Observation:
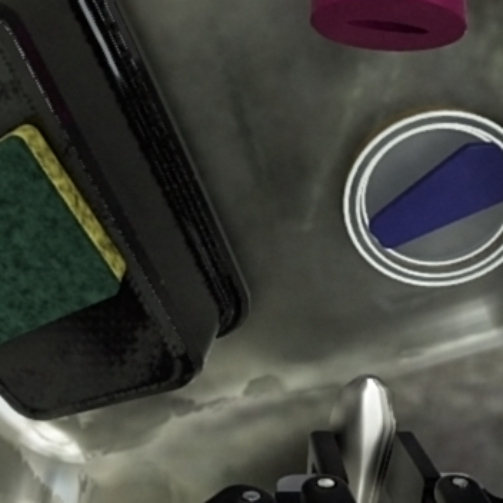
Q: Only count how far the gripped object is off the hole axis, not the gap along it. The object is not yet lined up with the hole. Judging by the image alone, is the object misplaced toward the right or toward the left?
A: Toward the left
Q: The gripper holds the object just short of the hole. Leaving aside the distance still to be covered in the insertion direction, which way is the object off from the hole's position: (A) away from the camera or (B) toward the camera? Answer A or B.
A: A
